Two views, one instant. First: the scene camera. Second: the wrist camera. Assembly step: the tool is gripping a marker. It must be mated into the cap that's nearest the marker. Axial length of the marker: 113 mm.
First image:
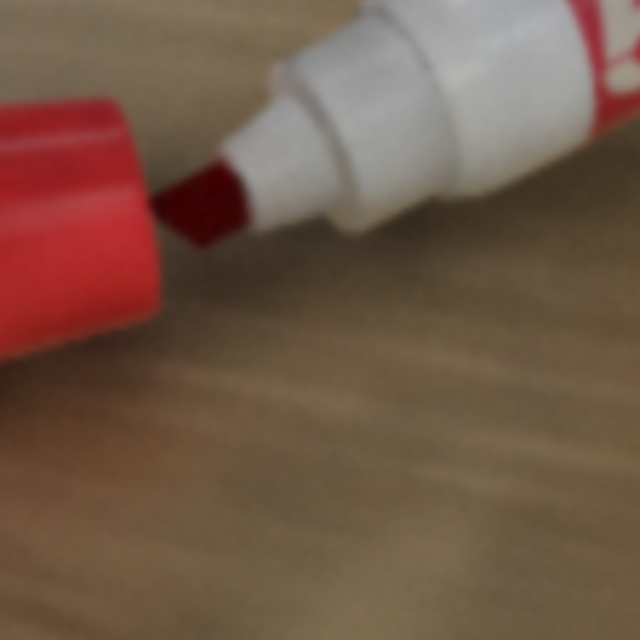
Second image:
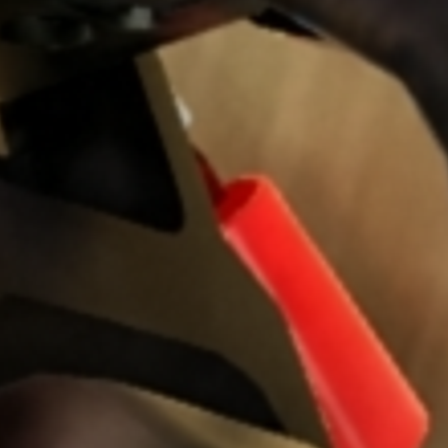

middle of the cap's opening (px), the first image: [132, 208]
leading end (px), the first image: [154, 224]
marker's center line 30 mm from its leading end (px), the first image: [514, 35]
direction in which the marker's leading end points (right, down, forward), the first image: [-0.85, 0.49, -0.17]
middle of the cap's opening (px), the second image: [189, 225]
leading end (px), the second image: [217, 200]
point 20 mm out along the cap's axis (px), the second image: [67, 16]
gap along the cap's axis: 0.8 mm
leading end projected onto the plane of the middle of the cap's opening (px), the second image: [222, 208]
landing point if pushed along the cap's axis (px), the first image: [143, 226]
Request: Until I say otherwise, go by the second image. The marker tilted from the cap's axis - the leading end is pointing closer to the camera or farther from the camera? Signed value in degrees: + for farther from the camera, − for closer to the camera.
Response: 8
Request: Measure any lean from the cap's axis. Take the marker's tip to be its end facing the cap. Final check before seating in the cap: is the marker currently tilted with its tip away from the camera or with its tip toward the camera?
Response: It is tilted with its tip 8° away from the camera.
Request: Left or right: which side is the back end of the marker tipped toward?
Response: Left
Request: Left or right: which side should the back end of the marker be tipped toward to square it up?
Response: Right
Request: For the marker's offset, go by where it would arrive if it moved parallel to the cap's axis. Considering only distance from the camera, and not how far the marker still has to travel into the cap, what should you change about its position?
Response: Move it farther from the camera
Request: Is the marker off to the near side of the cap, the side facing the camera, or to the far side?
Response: near
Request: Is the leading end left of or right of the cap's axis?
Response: right
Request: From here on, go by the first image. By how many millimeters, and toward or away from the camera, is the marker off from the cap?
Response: 3.1 mm toward the camera.
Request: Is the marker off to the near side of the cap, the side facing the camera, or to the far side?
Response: near
